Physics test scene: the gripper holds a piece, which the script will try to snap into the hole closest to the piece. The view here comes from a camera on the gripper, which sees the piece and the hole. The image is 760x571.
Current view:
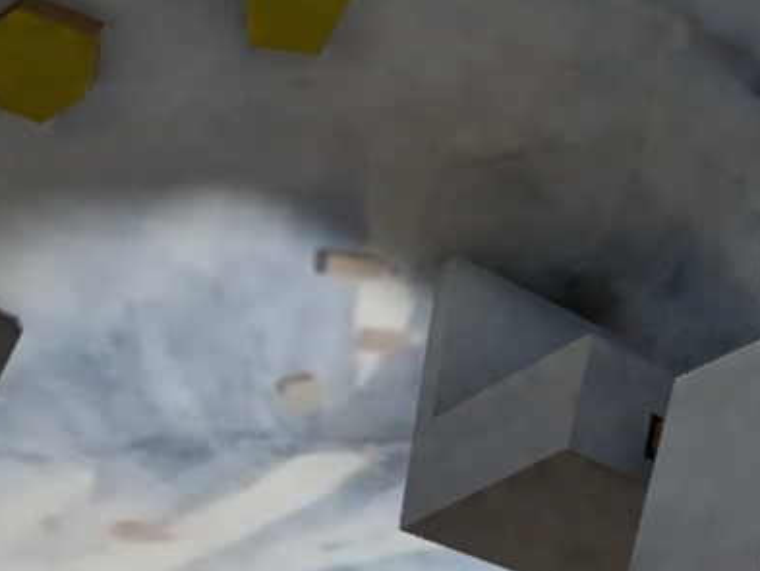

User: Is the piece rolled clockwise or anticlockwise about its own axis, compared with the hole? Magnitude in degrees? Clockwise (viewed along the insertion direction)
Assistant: 0°

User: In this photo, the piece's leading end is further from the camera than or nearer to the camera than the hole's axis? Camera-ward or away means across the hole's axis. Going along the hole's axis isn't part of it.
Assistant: nearer

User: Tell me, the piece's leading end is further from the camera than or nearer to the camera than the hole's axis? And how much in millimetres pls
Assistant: nearer, 3 mm
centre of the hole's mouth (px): (682, 450)
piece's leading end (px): (678, 450)

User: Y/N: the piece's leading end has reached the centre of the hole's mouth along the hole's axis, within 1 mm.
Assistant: no
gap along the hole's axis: 3 mm
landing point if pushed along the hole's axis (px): (663, 457)
